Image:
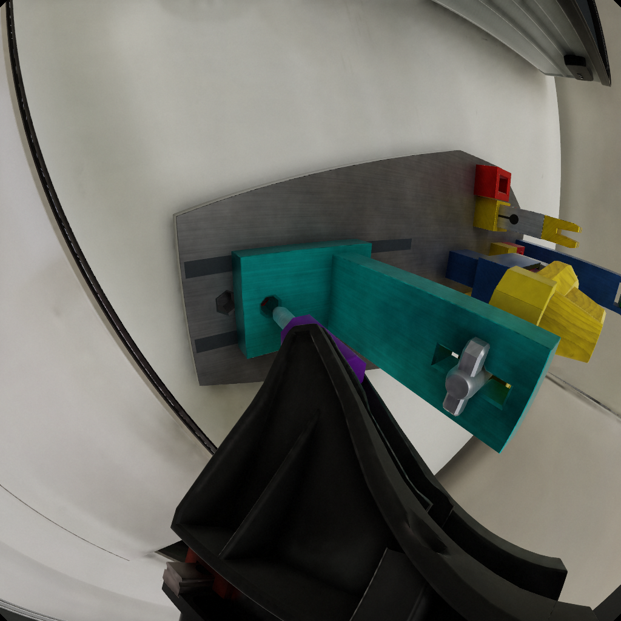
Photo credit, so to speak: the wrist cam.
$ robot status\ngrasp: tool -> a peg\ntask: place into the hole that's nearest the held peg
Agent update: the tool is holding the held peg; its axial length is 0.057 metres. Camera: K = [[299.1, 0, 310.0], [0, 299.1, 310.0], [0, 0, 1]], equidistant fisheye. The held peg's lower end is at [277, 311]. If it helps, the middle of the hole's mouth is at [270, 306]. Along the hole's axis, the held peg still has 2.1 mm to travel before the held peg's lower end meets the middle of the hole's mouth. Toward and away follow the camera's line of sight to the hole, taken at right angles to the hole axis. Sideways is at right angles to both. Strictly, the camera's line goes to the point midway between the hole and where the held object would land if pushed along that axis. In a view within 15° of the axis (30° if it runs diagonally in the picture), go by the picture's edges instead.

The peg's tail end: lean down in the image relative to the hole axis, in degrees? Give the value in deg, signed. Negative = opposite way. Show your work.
Leading end at [277, 311]
10 mm back along its center line: [286, 320]
If it were straight, that would be at [287, 319]
The difference has a component of 1.3 px down in the image
At about 2.21 px/mm, that's 1.3 / 2.21 = 0.6 mm
Its tail end leans asin(0.6 / 10) = 3° that way, so its leading end points up in the image
=> 3

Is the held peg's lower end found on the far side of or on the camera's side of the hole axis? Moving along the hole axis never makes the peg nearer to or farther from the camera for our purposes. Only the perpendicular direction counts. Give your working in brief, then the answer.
Leading end at [277, 311], hole at [270, 306]
Gap along the axis ≈ 2.1 mm
Pushed straight in, it lands at [275, 309]
Its miss has a component of 5.7 px away from the camera
Scale that way ≈ 1.73 px/mm
Offset = 5.7 / 1.73 = 3.3 mm
=> far side

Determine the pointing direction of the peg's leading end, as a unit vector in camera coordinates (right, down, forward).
[-0.49, -0.41, 0.77]

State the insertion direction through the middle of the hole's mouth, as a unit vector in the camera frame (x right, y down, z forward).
[-0.52, -0.36, 0.77]

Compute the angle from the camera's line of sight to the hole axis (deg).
33
